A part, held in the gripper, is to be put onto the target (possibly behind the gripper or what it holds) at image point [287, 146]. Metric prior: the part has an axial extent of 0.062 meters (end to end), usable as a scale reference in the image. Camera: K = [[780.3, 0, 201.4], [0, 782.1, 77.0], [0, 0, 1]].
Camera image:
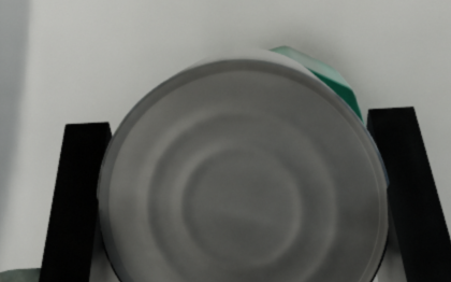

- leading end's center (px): [246, 143]
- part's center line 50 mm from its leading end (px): [242, 191]
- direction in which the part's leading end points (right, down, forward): [0.07, -0.07, 1.00]

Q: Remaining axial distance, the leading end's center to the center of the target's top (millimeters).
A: Unclear from nearly end-on: about 0 to 21 mm. A side view would settle it.
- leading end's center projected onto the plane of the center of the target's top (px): [247, 129]
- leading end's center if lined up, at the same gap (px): [290, 161]

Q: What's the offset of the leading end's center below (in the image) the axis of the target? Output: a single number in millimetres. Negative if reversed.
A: -4

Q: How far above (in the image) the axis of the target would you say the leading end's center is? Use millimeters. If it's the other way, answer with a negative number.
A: 4

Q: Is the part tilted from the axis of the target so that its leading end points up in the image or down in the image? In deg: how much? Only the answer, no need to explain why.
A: down, 4 deg

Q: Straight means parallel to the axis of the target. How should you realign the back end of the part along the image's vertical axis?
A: Tilt it down

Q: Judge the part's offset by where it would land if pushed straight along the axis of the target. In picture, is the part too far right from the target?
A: No

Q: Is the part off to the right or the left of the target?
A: It's off to the left.

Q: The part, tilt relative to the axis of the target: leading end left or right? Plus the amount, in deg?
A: right, 1 deg
